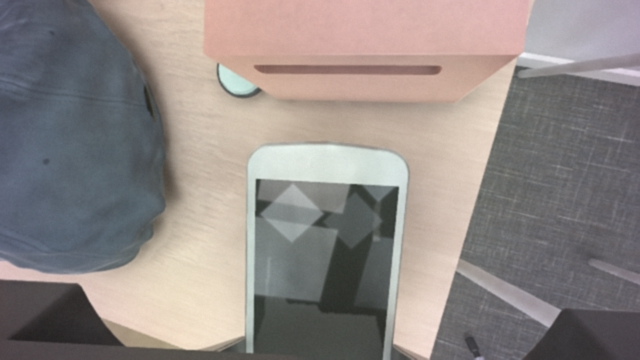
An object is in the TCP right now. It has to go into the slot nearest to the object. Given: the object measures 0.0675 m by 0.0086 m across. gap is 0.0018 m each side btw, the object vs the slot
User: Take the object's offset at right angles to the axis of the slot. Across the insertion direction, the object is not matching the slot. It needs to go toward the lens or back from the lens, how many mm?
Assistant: Toward the lens, 6 mm.
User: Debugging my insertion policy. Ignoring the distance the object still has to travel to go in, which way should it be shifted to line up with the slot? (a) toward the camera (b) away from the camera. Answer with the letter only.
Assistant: a
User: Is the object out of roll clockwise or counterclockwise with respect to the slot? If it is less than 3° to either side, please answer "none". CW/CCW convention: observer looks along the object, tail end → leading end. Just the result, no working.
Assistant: Clockwise
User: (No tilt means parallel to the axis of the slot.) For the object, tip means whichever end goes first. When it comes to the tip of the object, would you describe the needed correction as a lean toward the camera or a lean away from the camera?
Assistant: Away
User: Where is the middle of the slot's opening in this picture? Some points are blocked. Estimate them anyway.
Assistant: [343, 69]
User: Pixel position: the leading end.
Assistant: [329, 140]
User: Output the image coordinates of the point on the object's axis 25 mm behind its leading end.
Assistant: [326, 200]
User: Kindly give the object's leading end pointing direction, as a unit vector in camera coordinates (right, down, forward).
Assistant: [0.05, -0.98, -0.17]
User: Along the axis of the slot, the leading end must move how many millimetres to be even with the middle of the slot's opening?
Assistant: 27 mm
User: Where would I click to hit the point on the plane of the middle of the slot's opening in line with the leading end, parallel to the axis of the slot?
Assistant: [333, 73]
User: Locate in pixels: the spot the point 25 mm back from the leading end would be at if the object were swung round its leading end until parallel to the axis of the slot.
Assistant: [325, 201]
